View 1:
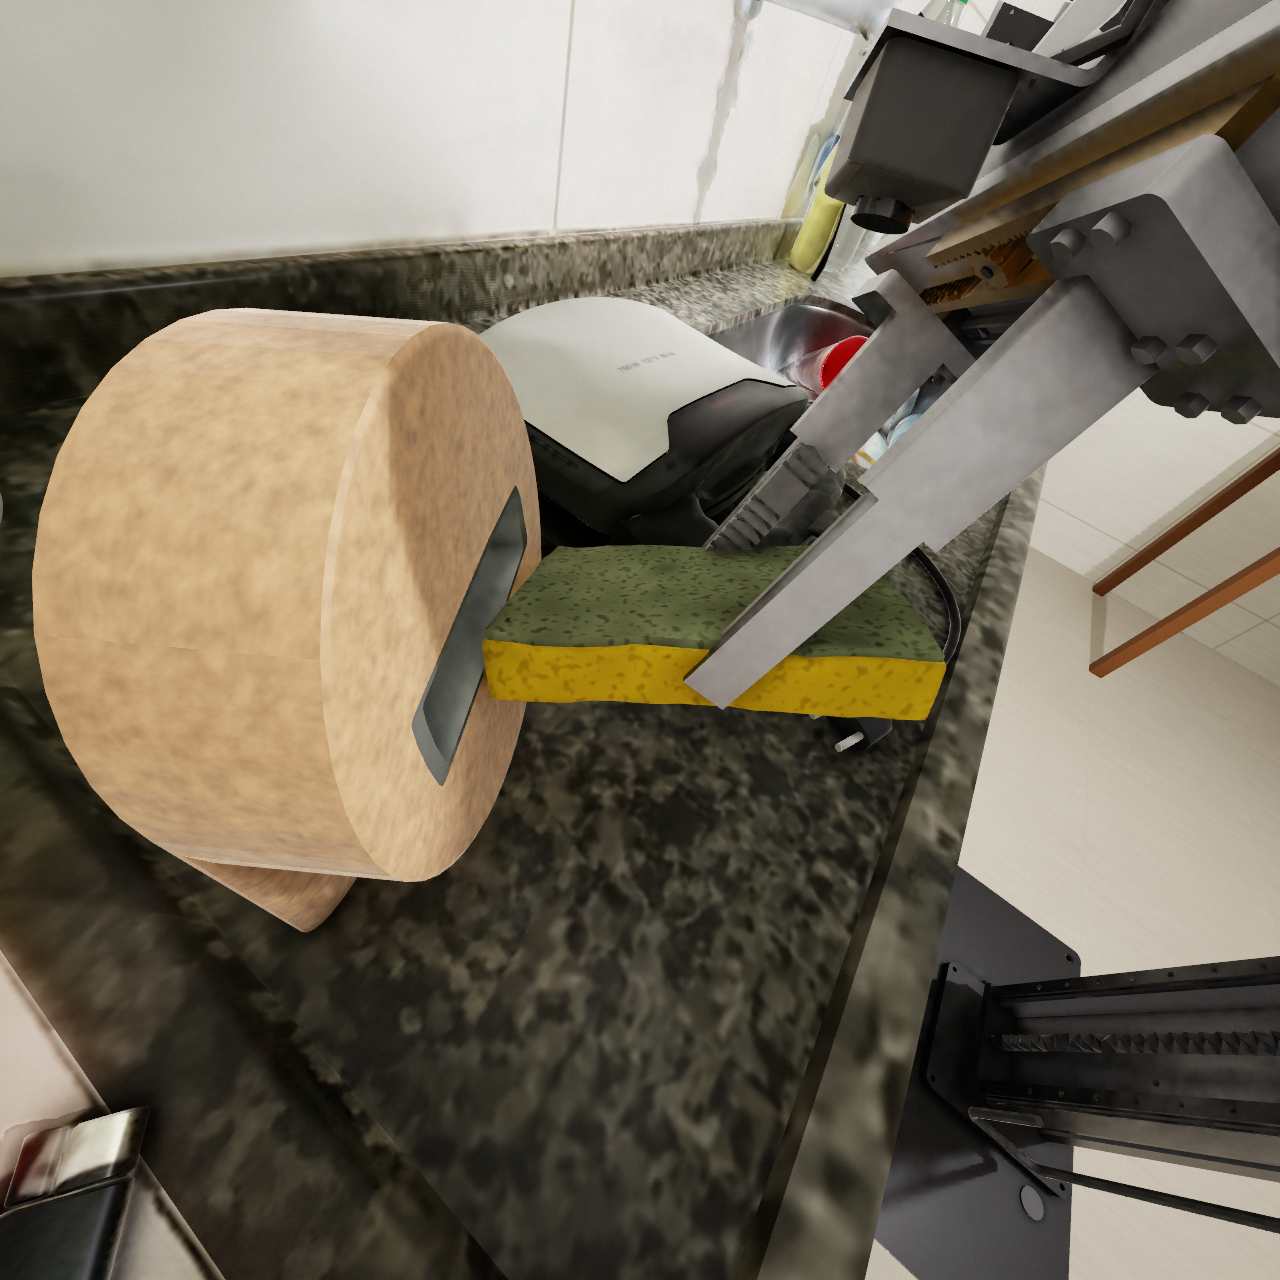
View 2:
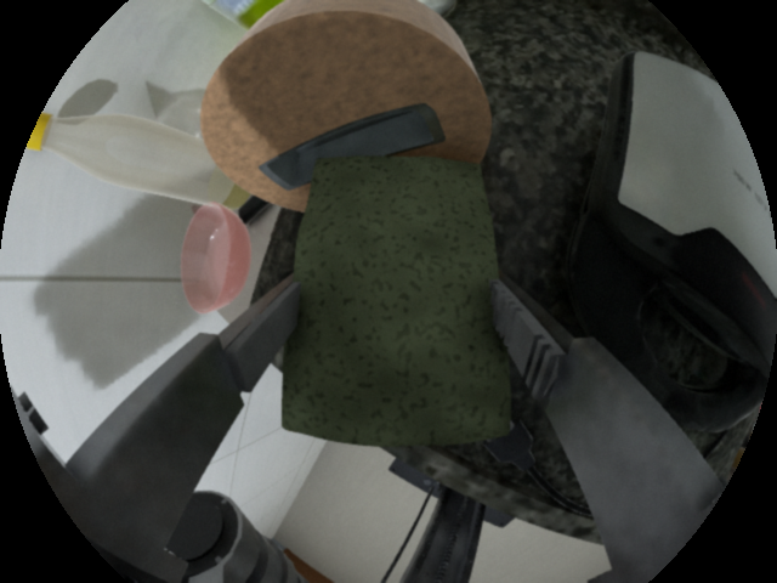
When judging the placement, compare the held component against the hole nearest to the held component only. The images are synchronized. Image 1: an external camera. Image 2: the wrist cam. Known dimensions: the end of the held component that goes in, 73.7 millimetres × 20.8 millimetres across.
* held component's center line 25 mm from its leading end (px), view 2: [397, 213]
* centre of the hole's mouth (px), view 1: [484, 611]
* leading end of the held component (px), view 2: [397, 168]

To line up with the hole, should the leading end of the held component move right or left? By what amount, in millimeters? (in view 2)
24.7 mm left

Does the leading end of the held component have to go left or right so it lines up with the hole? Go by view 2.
left
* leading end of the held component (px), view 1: [525, 607]

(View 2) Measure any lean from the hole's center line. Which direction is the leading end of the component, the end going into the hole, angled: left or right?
right

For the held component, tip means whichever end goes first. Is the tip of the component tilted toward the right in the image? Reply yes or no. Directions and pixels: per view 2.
yes
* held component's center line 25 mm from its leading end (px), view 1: [605, 610]

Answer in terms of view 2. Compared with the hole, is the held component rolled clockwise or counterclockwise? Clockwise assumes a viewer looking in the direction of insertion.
clockwise
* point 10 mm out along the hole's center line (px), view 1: [523, 614]
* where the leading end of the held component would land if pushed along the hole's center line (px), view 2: [397, 161]
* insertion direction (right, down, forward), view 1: [-1.00, -0.09, 0.02]
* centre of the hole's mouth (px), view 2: [342, 150]
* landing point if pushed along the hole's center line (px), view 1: [512, 606]
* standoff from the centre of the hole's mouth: 3.9 mm

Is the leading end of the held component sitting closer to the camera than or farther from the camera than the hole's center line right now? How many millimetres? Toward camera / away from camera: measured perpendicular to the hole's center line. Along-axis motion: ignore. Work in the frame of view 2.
6.7 mm farther

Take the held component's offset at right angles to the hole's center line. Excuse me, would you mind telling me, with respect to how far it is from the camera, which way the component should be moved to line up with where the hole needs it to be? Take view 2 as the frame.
Nearer the camera

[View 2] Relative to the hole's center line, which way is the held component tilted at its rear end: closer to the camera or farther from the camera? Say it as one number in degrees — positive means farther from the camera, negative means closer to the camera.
-3.5

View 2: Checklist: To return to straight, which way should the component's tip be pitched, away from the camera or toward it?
The tip should be pitched 3.5° toward the camera.
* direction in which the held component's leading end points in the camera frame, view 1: [-1.00, -0.04, 0.08]
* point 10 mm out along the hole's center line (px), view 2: [340, 168]

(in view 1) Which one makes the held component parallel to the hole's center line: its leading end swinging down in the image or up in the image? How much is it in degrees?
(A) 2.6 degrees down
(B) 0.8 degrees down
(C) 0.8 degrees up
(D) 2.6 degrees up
D

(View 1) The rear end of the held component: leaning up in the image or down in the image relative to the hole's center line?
up

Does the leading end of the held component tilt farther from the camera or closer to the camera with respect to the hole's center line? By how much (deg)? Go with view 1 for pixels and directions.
3.1 degrees farther
